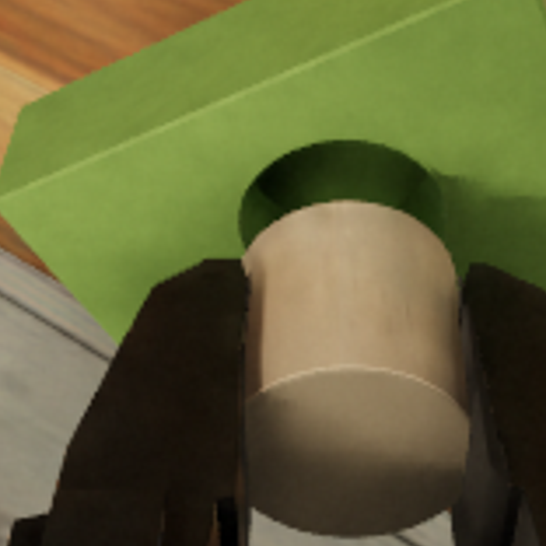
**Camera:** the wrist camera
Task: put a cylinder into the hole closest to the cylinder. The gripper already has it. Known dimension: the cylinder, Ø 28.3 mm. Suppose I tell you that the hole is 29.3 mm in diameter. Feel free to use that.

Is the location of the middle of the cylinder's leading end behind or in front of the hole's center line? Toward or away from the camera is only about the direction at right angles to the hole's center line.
In front
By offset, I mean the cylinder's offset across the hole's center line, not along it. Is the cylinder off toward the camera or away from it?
toward
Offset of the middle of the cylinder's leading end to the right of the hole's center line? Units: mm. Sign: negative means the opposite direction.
+0.1
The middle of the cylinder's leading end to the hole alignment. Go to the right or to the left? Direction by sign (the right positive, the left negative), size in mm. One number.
-0.1
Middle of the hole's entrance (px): [341, 224]
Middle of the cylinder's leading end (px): [345, 287]
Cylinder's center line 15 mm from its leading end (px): [347, 369]
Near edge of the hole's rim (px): [338, 139]
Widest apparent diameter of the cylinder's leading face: 219 px
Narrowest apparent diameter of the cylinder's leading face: 166 px
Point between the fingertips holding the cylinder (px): [346, 326]
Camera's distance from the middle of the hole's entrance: 15.3 cm
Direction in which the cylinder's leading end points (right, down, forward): [0.06, -0.66, 0.75]
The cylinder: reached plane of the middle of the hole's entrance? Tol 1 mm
No
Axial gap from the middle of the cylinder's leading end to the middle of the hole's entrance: 15.2 mm
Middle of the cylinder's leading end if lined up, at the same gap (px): [344, 299]
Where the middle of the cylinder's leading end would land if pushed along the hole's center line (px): [342, 212]
